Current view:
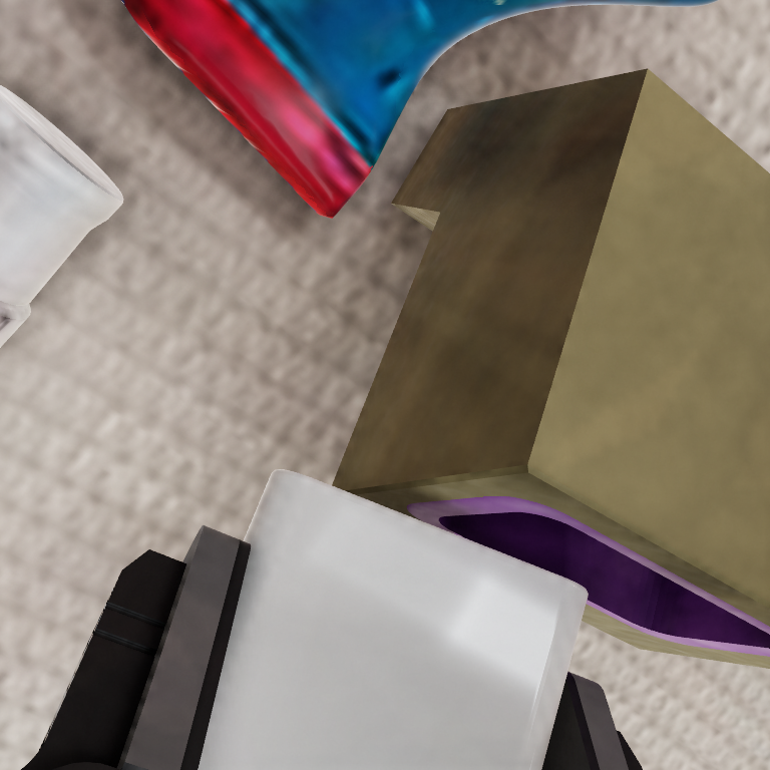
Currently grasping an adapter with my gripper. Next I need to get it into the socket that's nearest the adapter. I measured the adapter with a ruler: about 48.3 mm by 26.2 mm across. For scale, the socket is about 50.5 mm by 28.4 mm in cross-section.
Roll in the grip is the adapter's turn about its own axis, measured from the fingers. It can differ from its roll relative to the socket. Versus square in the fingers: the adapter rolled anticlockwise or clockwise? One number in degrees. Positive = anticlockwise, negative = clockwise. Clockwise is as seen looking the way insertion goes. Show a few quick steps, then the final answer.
Across its leading end, its midline runs from (271, 477) to (565, 592)
Square in the fingers, that would run from (274, 473) to (554, 592)
So it's rolled about 9° anticlockwise
Answer: 9
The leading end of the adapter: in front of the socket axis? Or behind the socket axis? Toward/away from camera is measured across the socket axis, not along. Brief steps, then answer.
Leading end at (420, 535), socket at (608, 583)
Gap along the axis ≈ 3.0 mm
Pushed straight in, it lands at (426, 516)
Its miss has a component of 5.6 px toward the viewer
Scale that way ≈ 1.53 px/mm
Offset = 5.6 / 1.53 = 3.7 mm
Answer: in front
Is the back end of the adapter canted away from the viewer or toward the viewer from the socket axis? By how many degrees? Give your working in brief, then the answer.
Leading end at (420, 535)
30 mm back along its center line: (350, 739)
If it were straight, that would be at (349, 739)
The difference has a component of 1.5 px away from the viewer
At about 0.91 px/mm, that's 1.5 / 0.91 = 1.6 mm
Its back end leans asin(1.6 / 30) = 3° that way, so its leading end points toward the viewer
Answer: away, 3°
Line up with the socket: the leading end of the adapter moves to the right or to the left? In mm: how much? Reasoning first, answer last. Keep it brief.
Leading end at (420, 535), socket at (608, 583)
Gap along the axis ≈ 3.0 mm
Pushed straight in, it lands at (426, 516)
Its miss has a component of 193.0 px to the left
Scale that way ≈ 6.77 px/mm
Offset = 193.0 / 6.77 = 28.5 mm
Answer: right, 28.5 mm
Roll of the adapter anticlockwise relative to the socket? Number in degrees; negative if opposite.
18
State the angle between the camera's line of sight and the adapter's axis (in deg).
81°
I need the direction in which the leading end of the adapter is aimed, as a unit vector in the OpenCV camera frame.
[0.34, -0.89, 0.31]
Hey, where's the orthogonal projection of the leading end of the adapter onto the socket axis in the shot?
(603, 602)
